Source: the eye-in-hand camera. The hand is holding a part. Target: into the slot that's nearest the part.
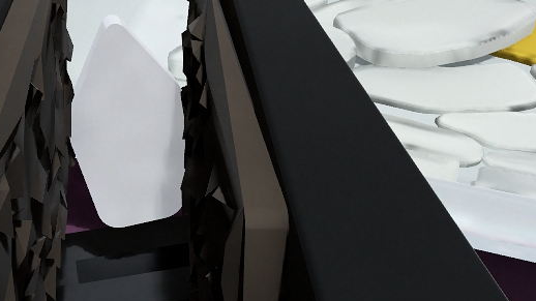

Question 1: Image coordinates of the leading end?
(140, 215)
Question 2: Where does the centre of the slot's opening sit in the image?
(142, 261)
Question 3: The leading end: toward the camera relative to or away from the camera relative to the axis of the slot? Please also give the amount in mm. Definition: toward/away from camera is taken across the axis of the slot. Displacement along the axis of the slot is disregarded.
0 mm
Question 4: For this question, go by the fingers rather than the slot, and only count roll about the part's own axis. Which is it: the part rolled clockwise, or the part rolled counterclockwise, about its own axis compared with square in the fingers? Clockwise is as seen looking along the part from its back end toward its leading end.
counterclockwise
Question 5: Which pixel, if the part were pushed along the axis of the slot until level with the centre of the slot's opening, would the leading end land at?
(146, 259)
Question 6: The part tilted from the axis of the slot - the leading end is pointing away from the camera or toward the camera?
away
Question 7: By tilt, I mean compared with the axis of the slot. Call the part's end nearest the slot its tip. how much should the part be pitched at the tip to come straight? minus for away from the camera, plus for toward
+6°
